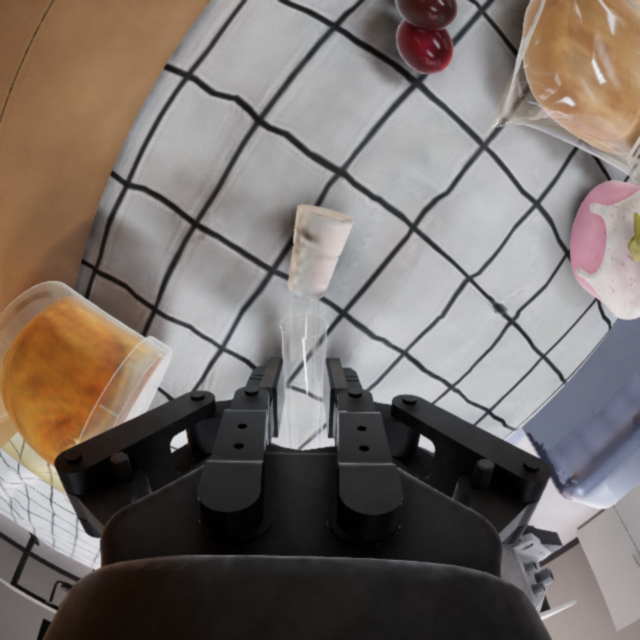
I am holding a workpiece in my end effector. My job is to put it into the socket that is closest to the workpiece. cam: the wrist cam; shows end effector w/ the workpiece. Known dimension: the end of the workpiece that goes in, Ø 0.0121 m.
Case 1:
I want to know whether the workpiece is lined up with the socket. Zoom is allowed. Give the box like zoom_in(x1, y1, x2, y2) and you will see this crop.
zoom_in(230, 250, 380, 400)
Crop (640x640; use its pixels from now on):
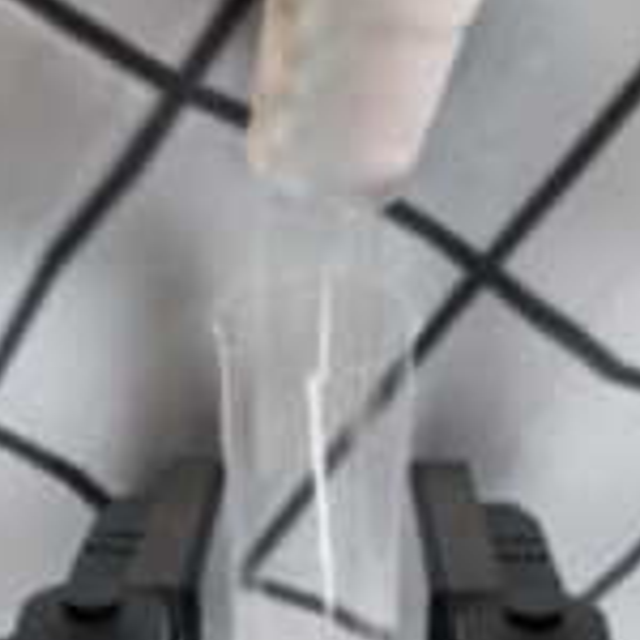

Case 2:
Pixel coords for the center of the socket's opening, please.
(324, 174)

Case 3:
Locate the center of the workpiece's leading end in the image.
(317, 199)

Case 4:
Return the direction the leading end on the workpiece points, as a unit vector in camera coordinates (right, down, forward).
[0.02, -0.89, -0.45]

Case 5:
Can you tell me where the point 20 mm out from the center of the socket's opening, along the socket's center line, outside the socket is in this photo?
(278, 358)

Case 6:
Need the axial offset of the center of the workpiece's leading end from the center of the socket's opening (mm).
4 mm

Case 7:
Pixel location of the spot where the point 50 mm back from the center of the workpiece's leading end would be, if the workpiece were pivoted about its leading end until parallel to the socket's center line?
(220, 600)

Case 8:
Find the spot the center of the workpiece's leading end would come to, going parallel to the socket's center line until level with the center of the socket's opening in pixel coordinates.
(326, 163)

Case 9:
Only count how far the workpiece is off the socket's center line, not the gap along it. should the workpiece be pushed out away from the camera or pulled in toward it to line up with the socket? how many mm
pulled in toward the camera, 3 mm

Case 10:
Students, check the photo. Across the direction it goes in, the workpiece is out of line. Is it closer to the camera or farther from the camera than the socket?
Farther

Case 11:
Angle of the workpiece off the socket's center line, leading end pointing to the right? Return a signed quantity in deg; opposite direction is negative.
-12.6
